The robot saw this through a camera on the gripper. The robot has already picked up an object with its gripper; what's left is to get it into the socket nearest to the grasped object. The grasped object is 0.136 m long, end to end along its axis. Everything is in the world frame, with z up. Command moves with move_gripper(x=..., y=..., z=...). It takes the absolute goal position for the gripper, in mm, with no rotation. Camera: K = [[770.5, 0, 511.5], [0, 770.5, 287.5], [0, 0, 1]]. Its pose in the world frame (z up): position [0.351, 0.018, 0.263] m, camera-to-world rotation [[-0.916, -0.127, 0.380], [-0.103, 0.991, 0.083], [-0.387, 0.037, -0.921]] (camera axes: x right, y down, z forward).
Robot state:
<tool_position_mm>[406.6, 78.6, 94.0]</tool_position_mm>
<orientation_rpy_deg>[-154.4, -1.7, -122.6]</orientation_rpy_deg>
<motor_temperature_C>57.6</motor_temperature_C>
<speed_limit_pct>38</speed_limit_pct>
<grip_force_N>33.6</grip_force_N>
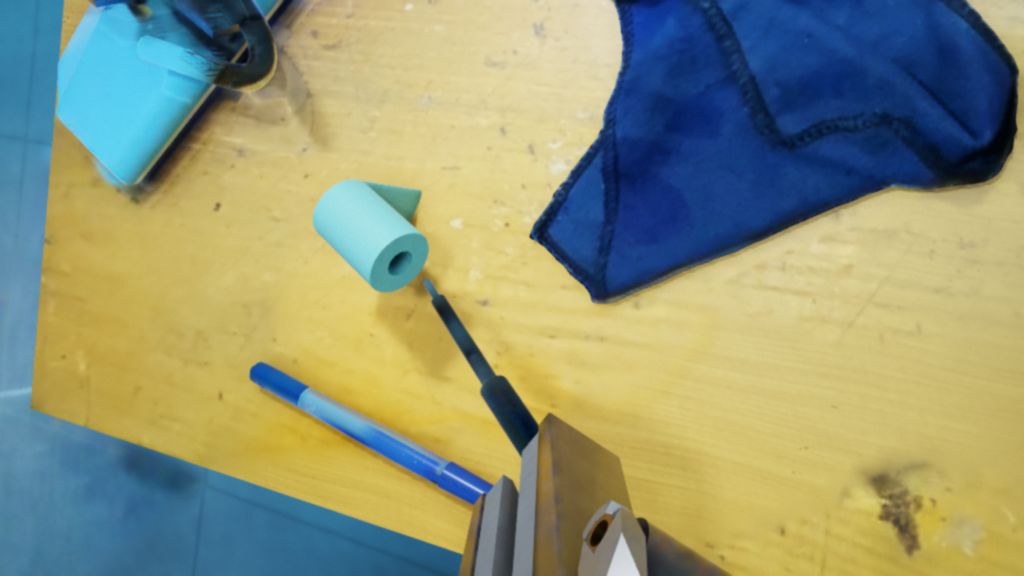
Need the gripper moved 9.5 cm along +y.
move_gripper(x=406.6, y=173.6, z=94.0)
